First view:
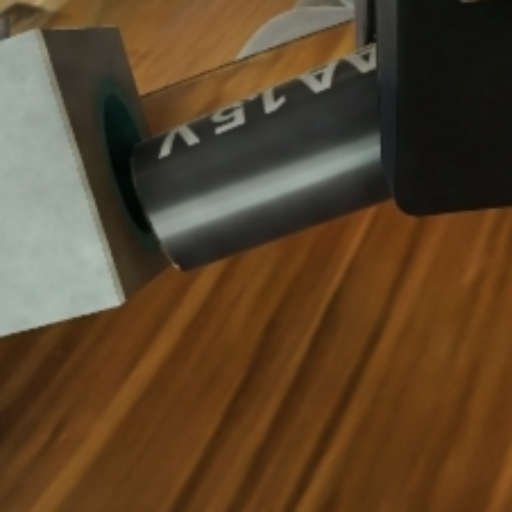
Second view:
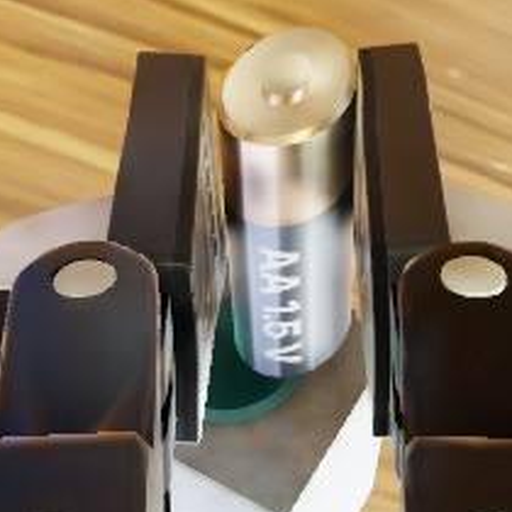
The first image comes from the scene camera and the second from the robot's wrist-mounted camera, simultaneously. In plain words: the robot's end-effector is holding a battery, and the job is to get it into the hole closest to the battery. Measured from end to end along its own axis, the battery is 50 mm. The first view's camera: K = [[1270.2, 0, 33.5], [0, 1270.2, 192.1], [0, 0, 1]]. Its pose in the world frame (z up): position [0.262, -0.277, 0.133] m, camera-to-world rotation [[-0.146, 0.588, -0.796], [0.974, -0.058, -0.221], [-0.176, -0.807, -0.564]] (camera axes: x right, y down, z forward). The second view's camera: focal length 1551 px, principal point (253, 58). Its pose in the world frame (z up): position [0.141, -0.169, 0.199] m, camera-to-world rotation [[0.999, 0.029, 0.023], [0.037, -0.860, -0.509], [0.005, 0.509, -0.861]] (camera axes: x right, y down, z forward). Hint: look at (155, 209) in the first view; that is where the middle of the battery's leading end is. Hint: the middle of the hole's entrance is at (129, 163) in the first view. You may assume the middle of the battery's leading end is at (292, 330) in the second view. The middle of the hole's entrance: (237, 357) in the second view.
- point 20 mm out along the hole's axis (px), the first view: (302, 111)
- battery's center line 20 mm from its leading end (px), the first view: (330, 139)
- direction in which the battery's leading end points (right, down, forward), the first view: [-0.87, 0.36, 0.34]
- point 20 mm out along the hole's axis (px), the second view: (242, 260)
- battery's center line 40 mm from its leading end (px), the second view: (287, 133)
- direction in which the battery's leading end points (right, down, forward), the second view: [0.03, 0.64, 0.77]
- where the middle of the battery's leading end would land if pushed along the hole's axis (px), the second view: (291, 341)
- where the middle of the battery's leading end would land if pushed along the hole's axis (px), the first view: (133, 215)
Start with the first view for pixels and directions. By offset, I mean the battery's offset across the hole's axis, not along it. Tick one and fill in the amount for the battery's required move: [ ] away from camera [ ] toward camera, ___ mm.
Away from camera, 4.3 mm
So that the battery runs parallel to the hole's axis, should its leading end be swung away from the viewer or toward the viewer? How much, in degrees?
away, 1 degree
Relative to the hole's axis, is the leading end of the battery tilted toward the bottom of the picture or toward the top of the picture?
down
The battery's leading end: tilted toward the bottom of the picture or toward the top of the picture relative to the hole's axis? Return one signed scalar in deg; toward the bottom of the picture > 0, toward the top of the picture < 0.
5
